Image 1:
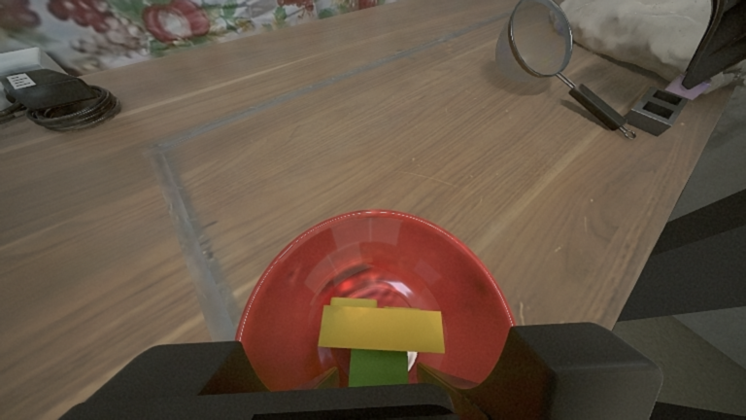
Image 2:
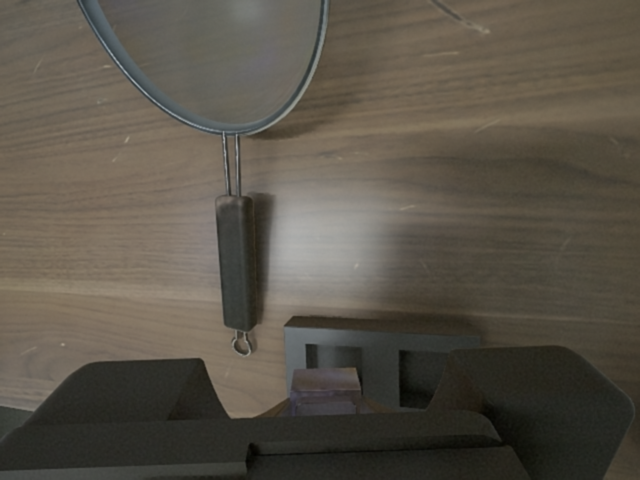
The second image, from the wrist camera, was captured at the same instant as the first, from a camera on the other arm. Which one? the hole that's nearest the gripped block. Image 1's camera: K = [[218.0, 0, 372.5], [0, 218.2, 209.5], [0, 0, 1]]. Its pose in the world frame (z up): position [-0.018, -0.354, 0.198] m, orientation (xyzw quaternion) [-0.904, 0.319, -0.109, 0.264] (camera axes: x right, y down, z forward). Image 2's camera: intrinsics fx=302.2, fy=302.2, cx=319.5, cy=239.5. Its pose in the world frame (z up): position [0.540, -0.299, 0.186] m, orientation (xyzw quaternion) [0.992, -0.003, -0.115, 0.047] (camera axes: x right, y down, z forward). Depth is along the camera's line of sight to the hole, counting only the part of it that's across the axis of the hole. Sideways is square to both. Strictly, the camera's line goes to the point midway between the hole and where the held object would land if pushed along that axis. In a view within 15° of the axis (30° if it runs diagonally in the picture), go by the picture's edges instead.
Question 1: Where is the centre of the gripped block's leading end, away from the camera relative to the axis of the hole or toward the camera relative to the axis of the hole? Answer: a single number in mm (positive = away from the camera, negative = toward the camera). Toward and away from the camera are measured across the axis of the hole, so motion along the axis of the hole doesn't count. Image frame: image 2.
0.4
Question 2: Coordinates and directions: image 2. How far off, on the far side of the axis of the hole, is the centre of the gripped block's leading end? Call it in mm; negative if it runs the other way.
0.4
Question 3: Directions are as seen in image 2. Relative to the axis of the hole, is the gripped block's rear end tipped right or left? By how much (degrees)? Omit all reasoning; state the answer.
Right, 13°
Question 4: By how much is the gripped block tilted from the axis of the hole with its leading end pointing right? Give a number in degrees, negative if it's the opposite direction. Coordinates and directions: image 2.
-13
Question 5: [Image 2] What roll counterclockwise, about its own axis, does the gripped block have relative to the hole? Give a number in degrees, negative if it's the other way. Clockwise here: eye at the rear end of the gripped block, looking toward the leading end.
-1
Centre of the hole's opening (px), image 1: [658, 109]
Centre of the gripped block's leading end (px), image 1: [677, 94]
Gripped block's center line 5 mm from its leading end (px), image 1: [681, 90]
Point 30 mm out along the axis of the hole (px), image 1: [682, 89]
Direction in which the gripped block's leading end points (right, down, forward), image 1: [-0.22, 0.65, 0.73]
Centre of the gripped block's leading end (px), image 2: [325, 397]
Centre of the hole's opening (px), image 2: [333, 372]
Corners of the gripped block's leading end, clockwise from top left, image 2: [293, 368], [355, 367], [356, 425], [294, 427]
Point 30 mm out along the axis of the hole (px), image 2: [322, 404]
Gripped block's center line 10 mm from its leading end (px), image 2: [325, 410]
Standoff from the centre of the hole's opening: 23.9 mm
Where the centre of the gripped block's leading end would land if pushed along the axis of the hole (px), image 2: [333, 373]
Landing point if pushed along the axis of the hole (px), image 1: [658, 110]
